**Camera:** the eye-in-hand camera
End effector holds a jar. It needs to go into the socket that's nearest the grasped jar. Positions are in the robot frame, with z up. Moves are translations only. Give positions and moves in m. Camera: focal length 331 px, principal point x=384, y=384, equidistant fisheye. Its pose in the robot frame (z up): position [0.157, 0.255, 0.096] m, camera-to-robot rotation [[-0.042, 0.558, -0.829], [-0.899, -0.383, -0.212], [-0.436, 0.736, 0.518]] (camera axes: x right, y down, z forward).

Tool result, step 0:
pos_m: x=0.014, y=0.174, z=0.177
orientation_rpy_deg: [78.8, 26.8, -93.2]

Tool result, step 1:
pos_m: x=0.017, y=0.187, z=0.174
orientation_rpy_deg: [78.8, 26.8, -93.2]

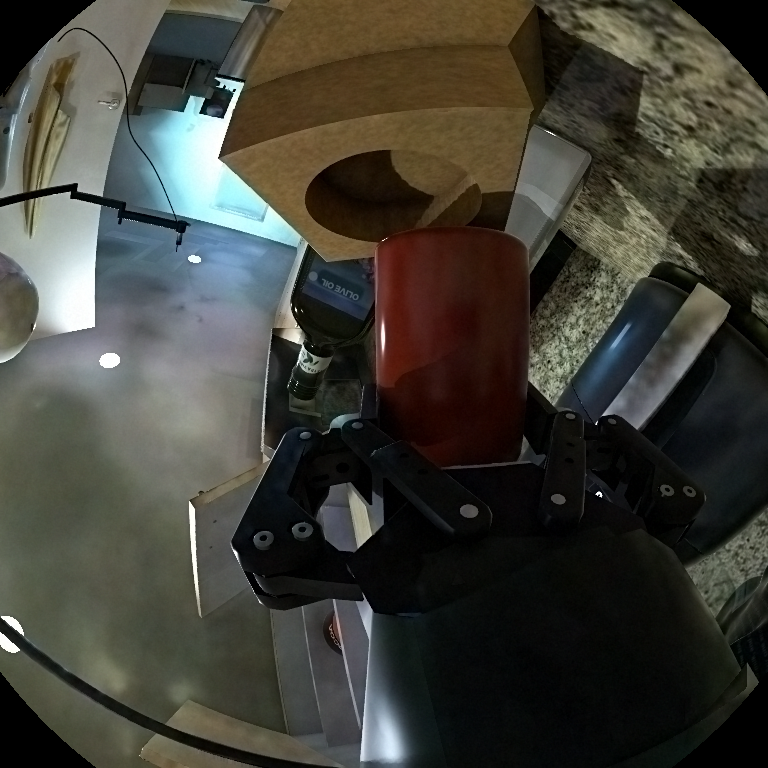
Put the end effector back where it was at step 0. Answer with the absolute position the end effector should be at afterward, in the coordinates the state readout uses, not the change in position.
x=0.014, y=0.174, z=0.177

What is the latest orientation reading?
[78.8, 26.8, -93.2]
